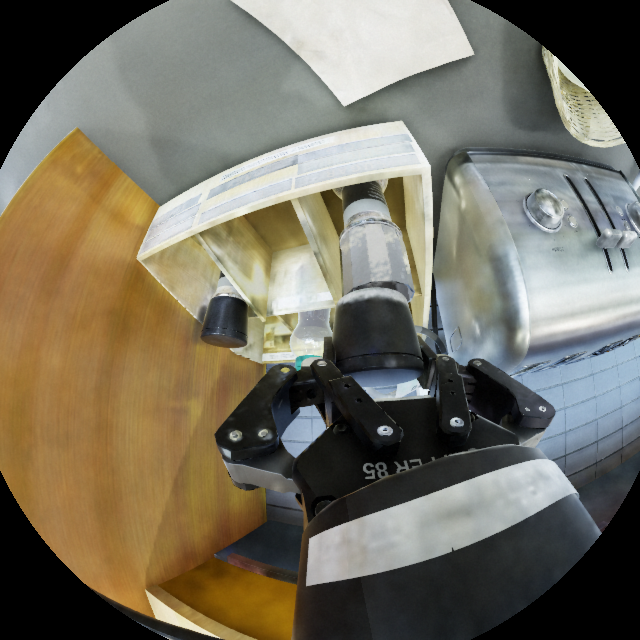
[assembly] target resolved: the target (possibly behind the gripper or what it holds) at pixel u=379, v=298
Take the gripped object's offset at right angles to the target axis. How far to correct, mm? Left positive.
-6.1 mm

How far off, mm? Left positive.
6.1 mm

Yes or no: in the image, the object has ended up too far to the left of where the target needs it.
Yes

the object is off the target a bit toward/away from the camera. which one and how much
away, 3.3 mm

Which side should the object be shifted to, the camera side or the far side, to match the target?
The camera side, 3.3 mm.

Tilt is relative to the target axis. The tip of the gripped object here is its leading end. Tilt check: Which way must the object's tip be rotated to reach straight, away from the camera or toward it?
The tip must be rotated 3° toward the camera.

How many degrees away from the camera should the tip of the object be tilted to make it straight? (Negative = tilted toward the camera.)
-3°
